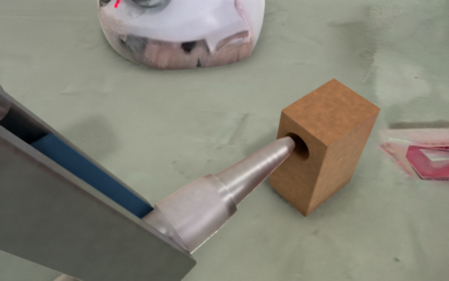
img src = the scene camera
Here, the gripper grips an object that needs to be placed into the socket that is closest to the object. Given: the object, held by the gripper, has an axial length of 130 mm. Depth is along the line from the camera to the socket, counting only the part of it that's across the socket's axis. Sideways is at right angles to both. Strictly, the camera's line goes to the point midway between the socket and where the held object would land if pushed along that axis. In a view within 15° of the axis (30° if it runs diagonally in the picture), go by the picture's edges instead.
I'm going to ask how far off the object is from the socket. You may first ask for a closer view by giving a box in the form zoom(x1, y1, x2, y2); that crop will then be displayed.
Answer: zoom(180, 110, 320, 250)
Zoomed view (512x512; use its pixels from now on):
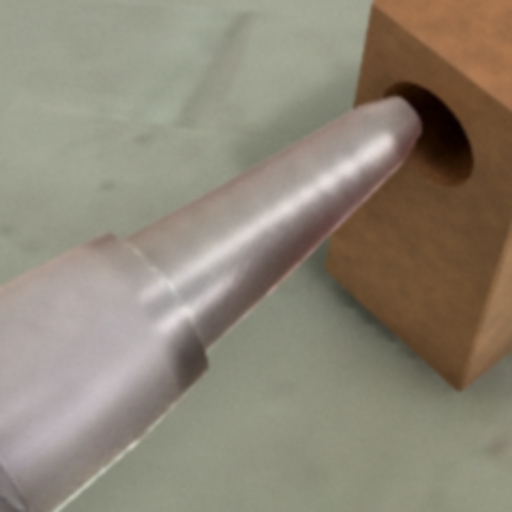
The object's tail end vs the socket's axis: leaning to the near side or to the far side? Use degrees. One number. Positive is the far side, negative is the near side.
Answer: 7
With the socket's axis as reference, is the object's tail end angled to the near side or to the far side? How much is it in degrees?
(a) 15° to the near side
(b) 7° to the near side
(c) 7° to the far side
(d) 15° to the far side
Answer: c
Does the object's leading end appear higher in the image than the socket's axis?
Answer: yes
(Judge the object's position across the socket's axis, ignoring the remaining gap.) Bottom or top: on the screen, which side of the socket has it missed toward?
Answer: top
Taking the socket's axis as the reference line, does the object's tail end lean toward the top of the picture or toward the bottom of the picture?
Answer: down
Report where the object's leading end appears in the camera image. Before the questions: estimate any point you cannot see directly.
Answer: (406, 115)
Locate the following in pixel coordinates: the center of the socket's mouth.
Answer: (426, 134)
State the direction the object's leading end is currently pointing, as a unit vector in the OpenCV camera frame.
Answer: [0.78, -0.53, 0.33]
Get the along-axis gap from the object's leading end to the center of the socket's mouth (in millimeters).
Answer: 1.2
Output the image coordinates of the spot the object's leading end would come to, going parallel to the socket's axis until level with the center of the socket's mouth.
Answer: (414, 109)
